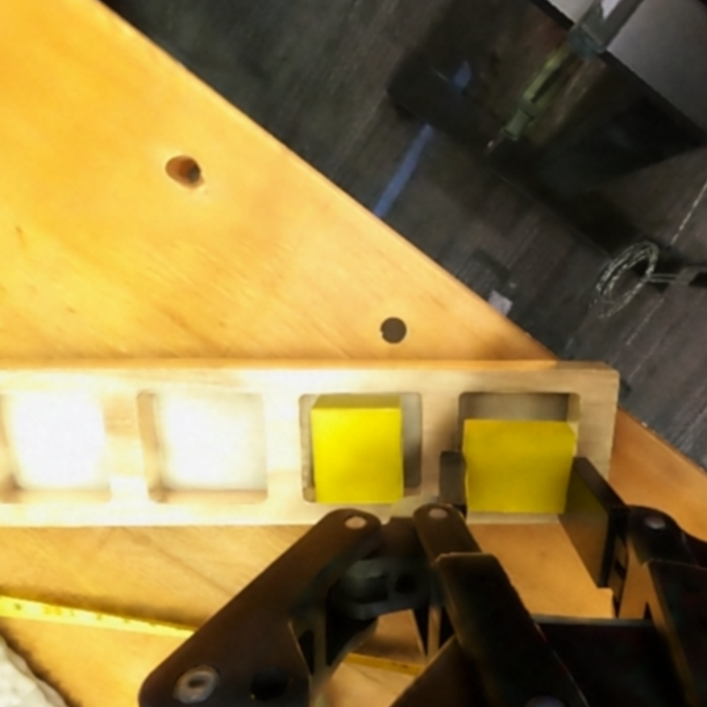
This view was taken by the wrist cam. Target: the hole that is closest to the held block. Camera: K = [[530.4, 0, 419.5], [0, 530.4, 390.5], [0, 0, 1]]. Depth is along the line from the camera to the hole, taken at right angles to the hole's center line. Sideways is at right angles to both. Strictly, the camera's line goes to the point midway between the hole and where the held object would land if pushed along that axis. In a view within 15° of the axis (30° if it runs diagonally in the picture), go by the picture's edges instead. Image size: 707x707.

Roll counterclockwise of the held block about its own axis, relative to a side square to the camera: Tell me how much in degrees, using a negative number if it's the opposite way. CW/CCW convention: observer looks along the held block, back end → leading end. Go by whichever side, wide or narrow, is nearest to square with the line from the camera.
-22.2
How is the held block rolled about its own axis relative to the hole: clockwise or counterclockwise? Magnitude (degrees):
clockwise, 0.7 degrees
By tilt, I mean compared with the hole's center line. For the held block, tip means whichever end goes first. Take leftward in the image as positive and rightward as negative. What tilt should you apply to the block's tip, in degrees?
3.4°
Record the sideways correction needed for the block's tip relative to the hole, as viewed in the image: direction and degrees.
Left, 3.4°
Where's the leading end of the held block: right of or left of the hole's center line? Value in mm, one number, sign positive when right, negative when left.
-2.8
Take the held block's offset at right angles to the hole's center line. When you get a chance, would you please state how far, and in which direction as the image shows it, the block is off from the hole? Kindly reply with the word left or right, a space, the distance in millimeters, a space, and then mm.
left 2.8 mm
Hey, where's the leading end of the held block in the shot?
(511, 458)
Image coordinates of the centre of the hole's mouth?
(516, 448)
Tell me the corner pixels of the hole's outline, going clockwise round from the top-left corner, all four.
(457, 391), (581, 392), (571, 503), (454, 502)
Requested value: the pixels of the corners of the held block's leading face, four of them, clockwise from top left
(463, 418), (567, 421), (558, 496), (459, 494)
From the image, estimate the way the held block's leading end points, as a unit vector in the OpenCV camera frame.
[0.01, -0.31, 0.95]
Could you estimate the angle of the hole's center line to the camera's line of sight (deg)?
23.3 degrees
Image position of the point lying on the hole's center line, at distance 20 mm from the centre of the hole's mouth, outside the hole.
(530, 472)
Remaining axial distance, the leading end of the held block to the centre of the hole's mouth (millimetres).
5.9 mm
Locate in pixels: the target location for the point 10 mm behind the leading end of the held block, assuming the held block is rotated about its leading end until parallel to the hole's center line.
(518, 471)
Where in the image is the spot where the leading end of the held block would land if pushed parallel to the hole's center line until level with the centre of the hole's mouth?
(508, 452)
